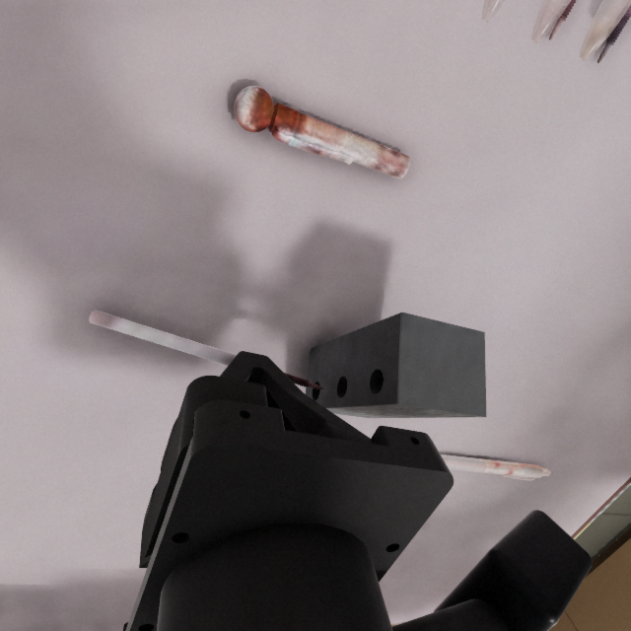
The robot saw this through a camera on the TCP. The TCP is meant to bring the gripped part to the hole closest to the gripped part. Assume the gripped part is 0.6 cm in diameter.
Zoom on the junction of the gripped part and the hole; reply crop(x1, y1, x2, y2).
crop(270, 340, 370, 440)
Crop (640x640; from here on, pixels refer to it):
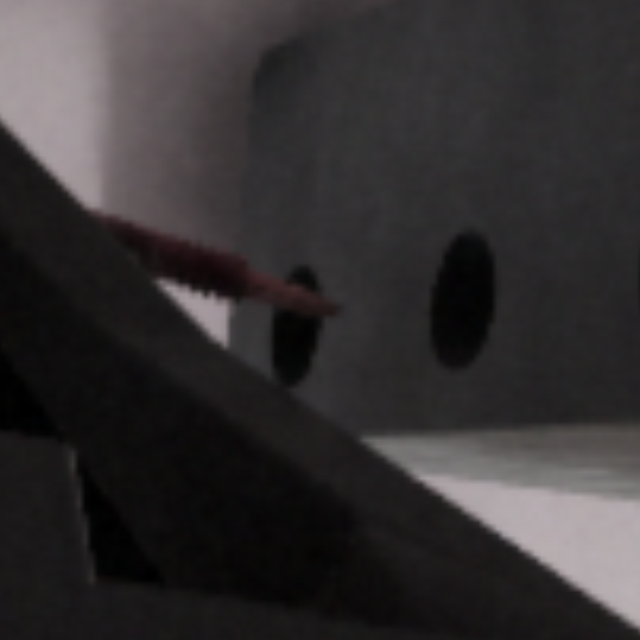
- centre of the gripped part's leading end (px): (340, 313)
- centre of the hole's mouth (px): (462, 301)
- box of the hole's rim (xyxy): [430, 229, 496, 373]
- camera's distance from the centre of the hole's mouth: 20.3 cm
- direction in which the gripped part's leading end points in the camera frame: [0.93, 0.32, 0.18]
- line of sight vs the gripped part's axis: 76 degrees
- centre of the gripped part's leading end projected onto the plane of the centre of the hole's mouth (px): (424, 325)
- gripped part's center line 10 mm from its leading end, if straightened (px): (219, 294)
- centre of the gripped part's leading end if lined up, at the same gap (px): (376, 287)

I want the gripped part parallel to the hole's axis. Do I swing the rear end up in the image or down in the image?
down

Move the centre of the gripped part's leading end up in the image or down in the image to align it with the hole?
up

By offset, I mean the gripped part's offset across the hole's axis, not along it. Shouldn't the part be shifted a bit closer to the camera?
Yes

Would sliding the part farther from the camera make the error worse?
Yes
